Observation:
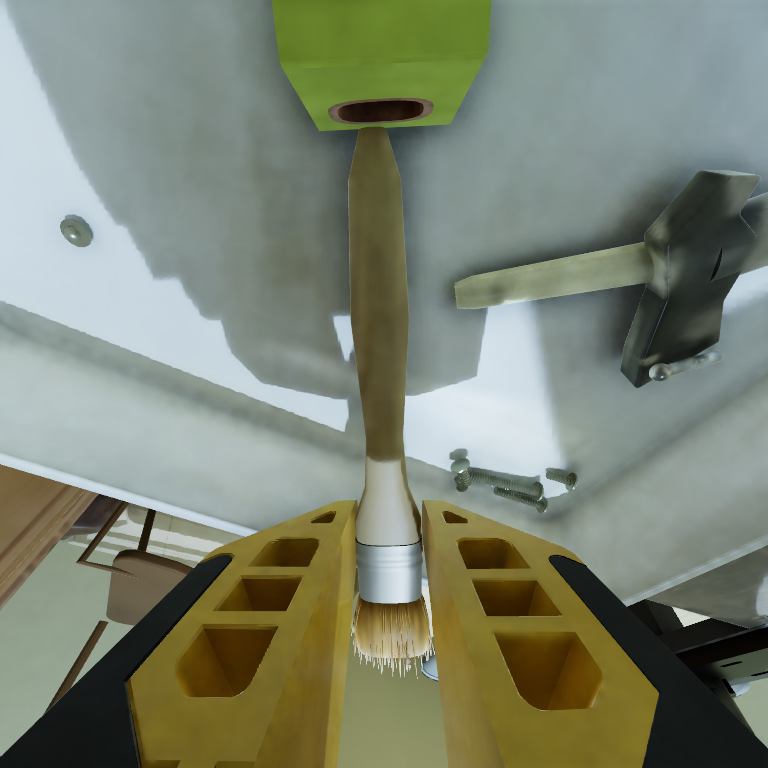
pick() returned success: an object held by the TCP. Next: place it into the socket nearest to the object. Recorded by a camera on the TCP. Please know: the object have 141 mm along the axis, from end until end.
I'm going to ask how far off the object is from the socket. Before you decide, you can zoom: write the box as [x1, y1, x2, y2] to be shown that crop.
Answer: [250, 40, 550, 340]
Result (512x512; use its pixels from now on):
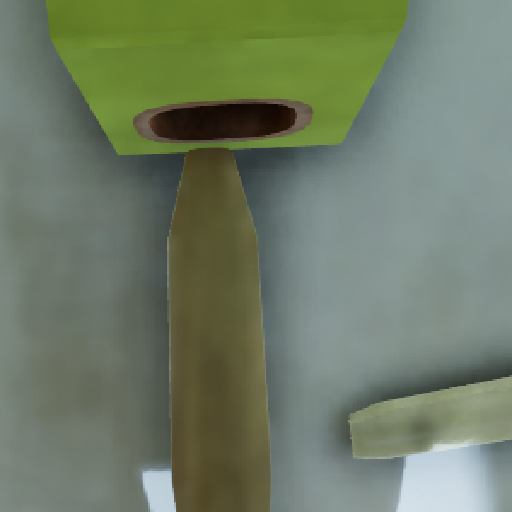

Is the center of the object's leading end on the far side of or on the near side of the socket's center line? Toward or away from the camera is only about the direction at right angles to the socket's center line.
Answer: far side

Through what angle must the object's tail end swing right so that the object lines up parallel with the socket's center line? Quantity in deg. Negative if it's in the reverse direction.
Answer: 0

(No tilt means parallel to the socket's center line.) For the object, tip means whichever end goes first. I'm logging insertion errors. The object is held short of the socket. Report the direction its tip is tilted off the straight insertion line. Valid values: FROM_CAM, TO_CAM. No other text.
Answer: FROM_CAM

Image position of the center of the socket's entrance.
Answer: [223, 123]

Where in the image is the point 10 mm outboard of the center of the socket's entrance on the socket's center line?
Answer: [227, 238]

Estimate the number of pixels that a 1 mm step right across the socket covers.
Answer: 9.9

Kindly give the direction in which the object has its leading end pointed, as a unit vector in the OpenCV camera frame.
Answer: [-0.04, -0.95, -0.32]

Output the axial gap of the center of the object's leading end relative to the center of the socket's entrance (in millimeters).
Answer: 2 mm

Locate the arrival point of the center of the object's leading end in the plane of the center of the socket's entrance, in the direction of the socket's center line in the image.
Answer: [208, 132]

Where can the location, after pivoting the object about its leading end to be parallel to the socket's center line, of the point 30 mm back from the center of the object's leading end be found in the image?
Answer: [222, 442]
